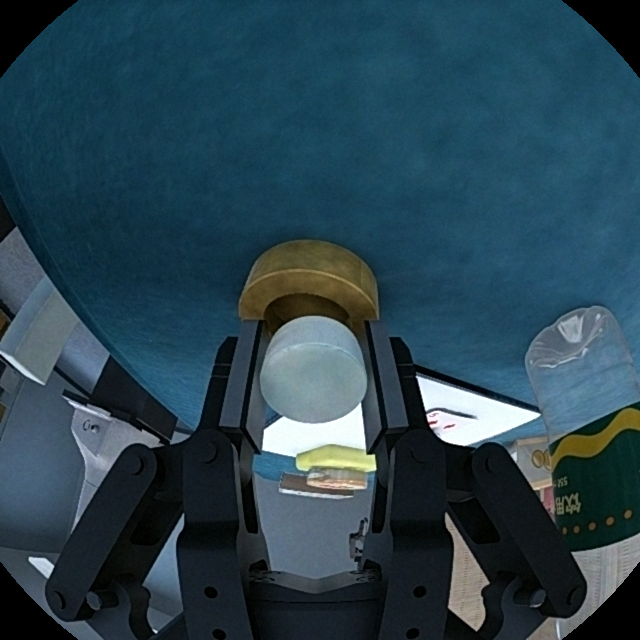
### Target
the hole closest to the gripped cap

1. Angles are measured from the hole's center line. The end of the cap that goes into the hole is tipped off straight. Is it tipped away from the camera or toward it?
away
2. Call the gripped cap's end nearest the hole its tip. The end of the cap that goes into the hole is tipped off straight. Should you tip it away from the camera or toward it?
toward
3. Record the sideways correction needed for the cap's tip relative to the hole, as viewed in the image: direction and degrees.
Right, 3.0°
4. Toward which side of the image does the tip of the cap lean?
Left
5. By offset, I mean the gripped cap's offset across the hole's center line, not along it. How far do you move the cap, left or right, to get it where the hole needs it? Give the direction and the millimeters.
4.0 mm left
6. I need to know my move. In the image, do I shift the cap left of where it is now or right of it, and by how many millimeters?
Left of it, 4.0 mm
